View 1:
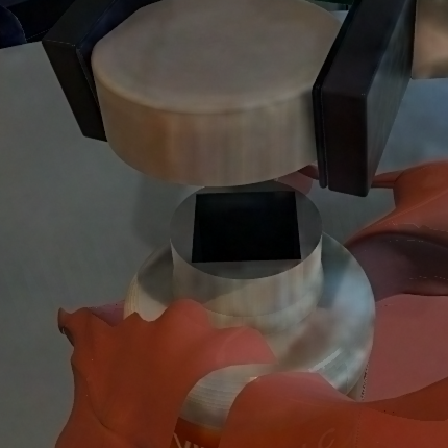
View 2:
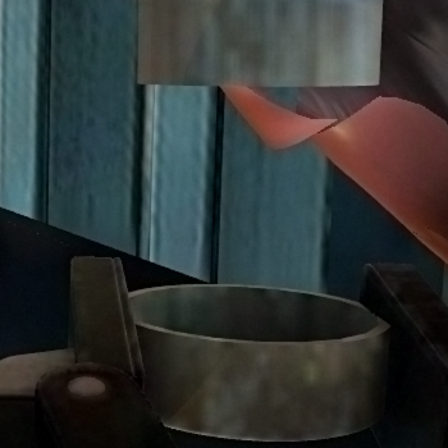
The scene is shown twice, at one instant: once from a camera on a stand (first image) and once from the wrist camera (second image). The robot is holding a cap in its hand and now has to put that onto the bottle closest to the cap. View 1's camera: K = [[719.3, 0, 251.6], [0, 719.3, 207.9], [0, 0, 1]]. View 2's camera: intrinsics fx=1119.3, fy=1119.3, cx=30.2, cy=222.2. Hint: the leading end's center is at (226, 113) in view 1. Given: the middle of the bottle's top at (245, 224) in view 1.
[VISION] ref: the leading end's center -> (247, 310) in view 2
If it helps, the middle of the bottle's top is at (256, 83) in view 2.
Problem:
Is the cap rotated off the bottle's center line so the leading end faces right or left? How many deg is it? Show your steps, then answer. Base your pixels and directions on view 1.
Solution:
Leading end at (226, 113)
10 mm back along its center line: (221, 57)
If it were straight, that would be at (222, 57)
The difference has a component of 1.1 px left
At about 6.5 px/mm, that's 1.1 / 6.5 = 0.2 mm
Its back end leans asin(0.2 / 10) = 1° that way, so its leading end points right
Final answer: 1° right
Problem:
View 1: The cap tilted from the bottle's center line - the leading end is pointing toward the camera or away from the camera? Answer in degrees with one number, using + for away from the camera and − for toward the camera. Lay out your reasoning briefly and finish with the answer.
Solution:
If it were straight, the cap would be seen about 58° from end-on
It's seen about 58° from end-on
Its back end leans 58 - 58 = 0°
Final answer: 0
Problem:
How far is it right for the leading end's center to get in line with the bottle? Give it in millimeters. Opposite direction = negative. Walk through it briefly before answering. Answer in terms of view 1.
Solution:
Leading end at (226, 113), bottle at (245, 224)
Gap along the axis ≈ 32.5 mm
Pushed straight on, it lands at (234, 257)
Its miss has a component of 12.8 px left
Scale that way ≈ 5.08 px/mm
Offset = 12.8 / 5.08 = 2.5 mm
Final answer: 2.5
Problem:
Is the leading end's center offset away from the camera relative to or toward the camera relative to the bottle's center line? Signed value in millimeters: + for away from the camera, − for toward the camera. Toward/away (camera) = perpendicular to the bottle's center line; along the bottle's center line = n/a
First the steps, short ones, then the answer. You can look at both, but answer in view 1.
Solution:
View 1: leading end at (226, 113), bottle at (245, 224)
View 2: leading end at (247, 310), bottle at (256, 83)
Let g be the gap along the axis, d the offset away from view 1's camera, and s the offset to the right in view 1
s ≈ -2.5 mm
In view 1 it looks 18.3 mm out along the axis: 0.75 g + 0.66 d + 0.01 s = 18.3
In view 2 it looks 32.3 mm out along the axis: 1.0 g + 0.02 d + 0.01 s = 32.3
Solving: g = 32.5 mm, d = -9.2 mm
Final answer: -9.2
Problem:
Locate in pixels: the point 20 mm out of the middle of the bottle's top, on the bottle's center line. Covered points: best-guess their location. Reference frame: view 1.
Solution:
(242, 143)
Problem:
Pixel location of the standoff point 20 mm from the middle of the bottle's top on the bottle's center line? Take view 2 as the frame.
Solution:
(251, 234)
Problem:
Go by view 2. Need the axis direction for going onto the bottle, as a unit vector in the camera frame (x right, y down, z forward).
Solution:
[0.00, -0.99, -0.15]
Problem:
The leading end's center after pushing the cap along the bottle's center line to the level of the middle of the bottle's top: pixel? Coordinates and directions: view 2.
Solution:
(254, 82)
